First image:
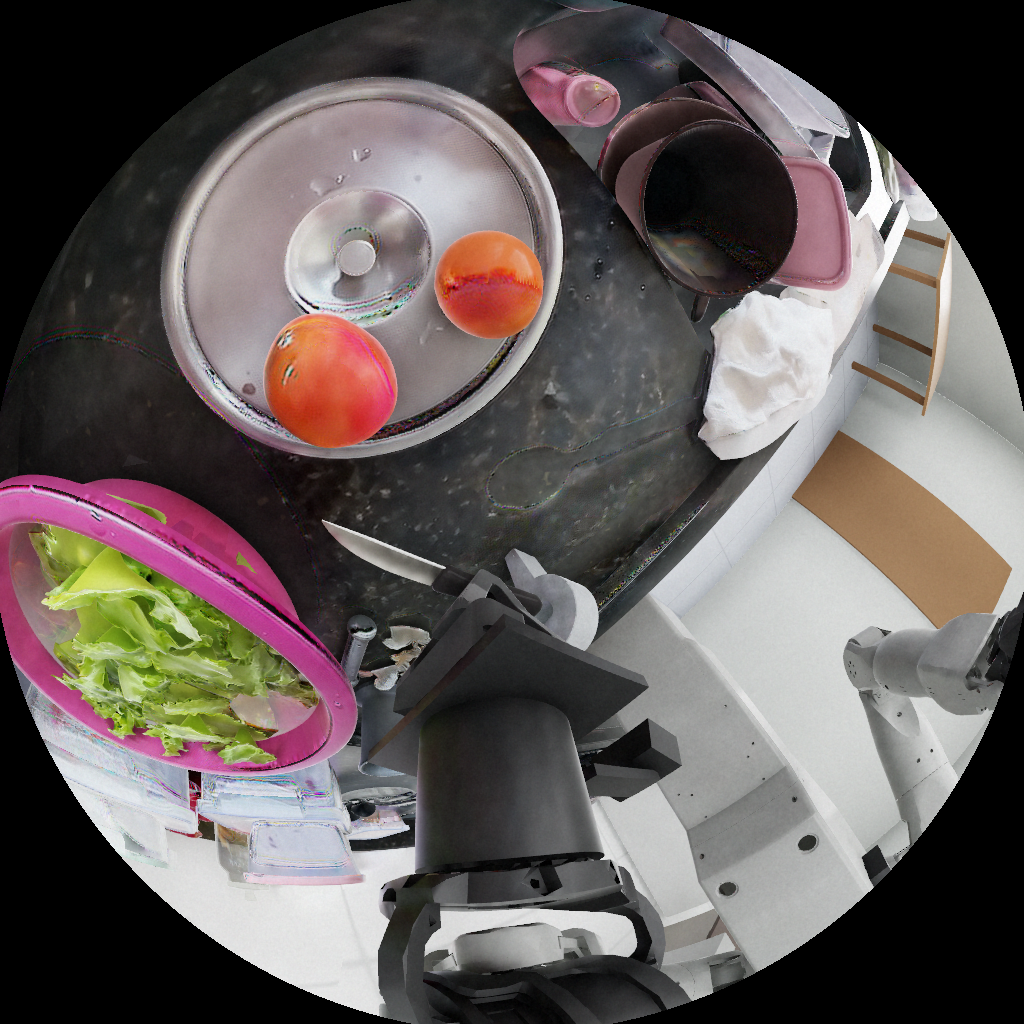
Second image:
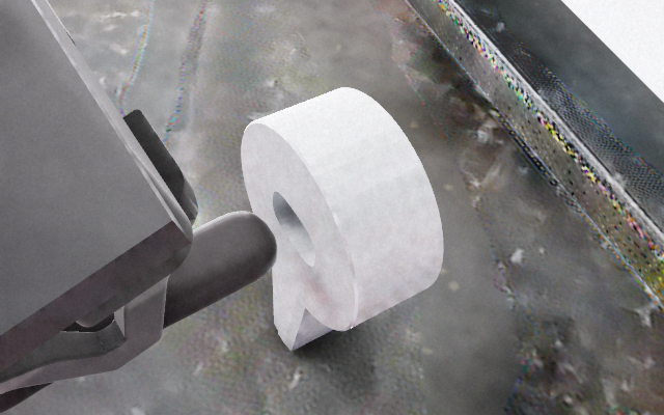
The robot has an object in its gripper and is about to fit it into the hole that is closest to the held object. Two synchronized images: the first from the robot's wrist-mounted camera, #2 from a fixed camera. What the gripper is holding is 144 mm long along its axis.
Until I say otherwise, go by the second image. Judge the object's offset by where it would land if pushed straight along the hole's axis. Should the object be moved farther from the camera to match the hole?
No
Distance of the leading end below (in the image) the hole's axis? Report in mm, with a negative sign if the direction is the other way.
-1.7
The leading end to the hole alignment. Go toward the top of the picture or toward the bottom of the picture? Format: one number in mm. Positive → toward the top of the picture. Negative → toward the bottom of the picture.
-1.7
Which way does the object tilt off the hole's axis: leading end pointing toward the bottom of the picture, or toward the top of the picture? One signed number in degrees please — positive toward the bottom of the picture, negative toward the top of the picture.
-3
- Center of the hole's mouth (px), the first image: (540, 615)
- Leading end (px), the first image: (537, 610)
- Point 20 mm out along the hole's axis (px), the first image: (520, 609)
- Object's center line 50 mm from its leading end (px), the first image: (476, 590)
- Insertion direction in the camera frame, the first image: [0.70, 0.38, 0.60]
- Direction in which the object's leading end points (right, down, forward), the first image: [0.74, 0.39, 0.54]
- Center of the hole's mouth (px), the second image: (293, 228)
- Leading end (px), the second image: (269, 232)
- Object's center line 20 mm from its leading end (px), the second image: (200, 268)
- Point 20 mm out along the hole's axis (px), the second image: (223, 260)
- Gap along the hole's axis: 5.4 mm
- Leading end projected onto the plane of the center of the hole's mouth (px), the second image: (288, 223)
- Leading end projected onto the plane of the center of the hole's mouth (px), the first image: (542, 611)
